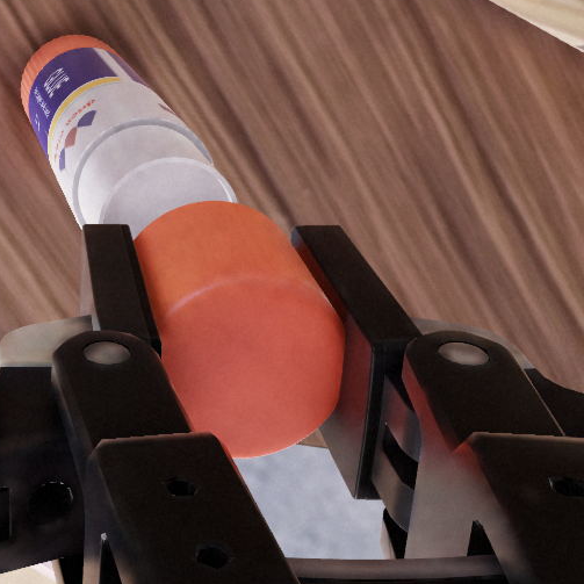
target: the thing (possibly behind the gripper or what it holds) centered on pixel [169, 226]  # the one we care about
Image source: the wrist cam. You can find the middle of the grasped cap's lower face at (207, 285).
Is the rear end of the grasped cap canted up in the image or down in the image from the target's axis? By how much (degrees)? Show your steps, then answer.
Leading end at (207, 285)
20 mm back along its center line: (237, 350)
If it were straight, that would be at (249, 346)
The difference has a component of 3.5 px down in the image
At about 6.99 px/mm, that's 3.5 / 6.99 = 0.5 mm
Its rear end leans asin(0.5 / 20) = 1° that way, so its leading end points up in the image
Final answer: Down, 1 deg
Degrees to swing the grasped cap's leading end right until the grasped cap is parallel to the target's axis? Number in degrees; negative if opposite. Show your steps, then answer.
Leading end at (207, 285)
20 mm back along its center line: (237, 350)
If it were straight, that would be at (249, 346)
The difference has a component of 11.5 px left
At about 7.52 px/mm, that's 11.5 / 7.52 = 1.5 mm
Its rear end leans asin(1.5 / 20) = 4° that way, so its leading end points right
Final answer: -4
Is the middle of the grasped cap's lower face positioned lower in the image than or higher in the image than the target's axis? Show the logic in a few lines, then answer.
Leading end at (207, 285), target at (169, 226)
Gap along the axis ≈ 21.1 mm
Pushed straight on, it lands at (172, 234)
Its miss has a component of 8.1 px down in the image
Scale that way ≈ 5.72 px/mm
Offset = 8.1 / 5.72 = 1.4 mm
Final answer: Lower
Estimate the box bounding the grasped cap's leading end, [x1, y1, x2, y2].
[116, 199, 298, 366]
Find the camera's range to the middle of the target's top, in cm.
18.9 cm
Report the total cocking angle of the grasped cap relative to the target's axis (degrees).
5 deg
